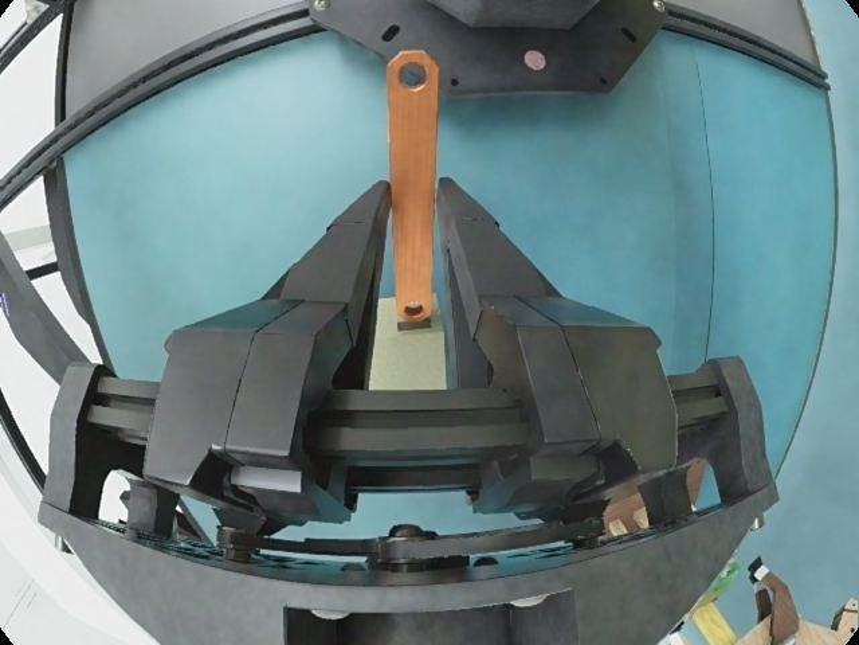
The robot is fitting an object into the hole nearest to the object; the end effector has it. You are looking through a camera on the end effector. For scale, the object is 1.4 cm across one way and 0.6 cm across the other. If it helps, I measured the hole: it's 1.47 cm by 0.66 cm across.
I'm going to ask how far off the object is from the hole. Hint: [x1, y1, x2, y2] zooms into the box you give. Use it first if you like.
[320, 170, 490, 340]
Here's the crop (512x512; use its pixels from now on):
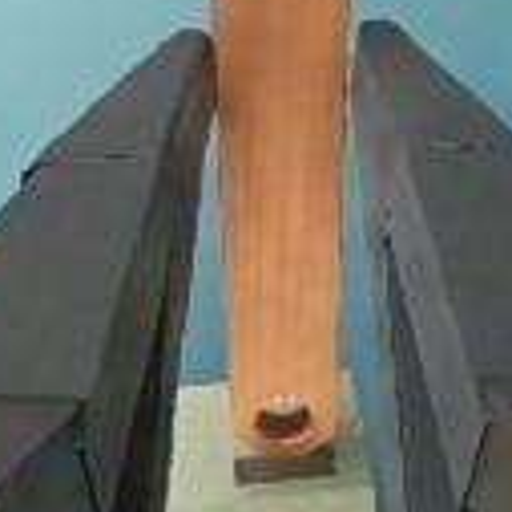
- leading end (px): x=283, y=441
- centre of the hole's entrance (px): x=285, y=466
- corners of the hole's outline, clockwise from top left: x=233, y=457, x=334, y=447, x=339, y=475, x=234, y=486
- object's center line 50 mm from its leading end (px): x=280, y=133
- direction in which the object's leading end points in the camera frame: [-0.02, 0.67, 0.74]
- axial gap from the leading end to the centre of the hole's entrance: 2.4 mm
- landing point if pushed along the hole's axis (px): x=285, y=455
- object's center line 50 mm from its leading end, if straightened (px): x=248, y=102

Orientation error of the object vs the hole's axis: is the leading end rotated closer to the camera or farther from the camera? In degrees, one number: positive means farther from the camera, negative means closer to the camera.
10.8

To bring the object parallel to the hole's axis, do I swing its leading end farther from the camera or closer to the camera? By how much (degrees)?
closer, 10.8°

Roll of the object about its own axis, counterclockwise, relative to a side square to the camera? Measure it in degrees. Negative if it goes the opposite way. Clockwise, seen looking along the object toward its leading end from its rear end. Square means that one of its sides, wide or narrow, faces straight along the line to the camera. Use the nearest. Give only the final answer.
0.9

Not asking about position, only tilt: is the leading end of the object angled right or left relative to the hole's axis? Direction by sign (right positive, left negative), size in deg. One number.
-3.6

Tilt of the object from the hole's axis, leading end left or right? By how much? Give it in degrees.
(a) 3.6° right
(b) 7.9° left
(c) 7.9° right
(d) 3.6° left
d
